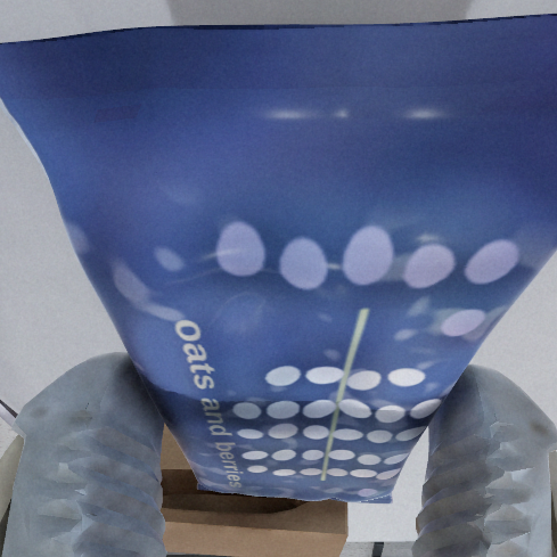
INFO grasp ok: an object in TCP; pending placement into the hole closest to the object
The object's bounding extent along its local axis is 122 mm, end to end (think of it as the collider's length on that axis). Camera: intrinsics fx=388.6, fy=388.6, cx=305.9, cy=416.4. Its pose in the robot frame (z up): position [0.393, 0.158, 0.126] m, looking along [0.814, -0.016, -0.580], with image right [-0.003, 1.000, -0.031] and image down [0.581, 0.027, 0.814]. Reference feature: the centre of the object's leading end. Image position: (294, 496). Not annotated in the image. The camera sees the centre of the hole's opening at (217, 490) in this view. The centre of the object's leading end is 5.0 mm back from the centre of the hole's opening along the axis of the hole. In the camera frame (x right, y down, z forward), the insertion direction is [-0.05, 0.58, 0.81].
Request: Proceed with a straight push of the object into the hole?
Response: No. Tilt the object's tail end 4.6° away from the viewer, pivoting on its leading end. Move the object 26.2 mm to the left and 9.0 mm away from the viewer. Then guide it straight in.
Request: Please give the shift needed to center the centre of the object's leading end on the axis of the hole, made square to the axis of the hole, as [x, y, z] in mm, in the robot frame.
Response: [-1.4, -27.6, -3.0]
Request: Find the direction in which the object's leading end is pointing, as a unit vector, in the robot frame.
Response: [1.00, -0.04, -0.08]
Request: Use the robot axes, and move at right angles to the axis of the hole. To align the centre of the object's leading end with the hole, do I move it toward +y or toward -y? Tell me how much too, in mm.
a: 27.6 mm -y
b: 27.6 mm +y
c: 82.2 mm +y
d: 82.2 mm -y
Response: a
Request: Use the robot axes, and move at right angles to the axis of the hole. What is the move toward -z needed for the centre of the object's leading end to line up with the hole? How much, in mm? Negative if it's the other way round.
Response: 3.0
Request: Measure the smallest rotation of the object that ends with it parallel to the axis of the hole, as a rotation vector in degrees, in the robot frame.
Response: [0, -5, 0]
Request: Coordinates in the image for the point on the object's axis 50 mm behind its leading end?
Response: (298, 426)
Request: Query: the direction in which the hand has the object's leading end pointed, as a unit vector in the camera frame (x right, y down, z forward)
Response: [-0.04, 0.51, 0.86]
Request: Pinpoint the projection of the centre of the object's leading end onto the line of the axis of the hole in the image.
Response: (216, 484)
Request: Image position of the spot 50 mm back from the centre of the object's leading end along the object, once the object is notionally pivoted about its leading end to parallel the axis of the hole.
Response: (300, 411)
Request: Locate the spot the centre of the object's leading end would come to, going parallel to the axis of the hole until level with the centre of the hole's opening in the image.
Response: (294, 502)
